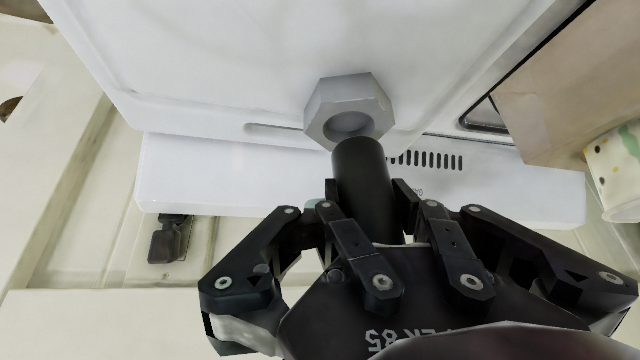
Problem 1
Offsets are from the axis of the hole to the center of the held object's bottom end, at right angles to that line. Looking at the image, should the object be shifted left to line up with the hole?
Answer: Yes
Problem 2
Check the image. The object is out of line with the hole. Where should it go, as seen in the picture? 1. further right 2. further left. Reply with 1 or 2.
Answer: 2
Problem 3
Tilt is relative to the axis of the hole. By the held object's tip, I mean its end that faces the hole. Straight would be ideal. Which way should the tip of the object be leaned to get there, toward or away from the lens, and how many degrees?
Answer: Toward the lens, 16°
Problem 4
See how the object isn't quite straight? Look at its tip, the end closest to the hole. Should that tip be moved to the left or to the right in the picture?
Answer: Right
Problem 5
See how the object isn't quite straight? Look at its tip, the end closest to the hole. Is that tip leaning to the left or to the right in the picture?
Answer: Left
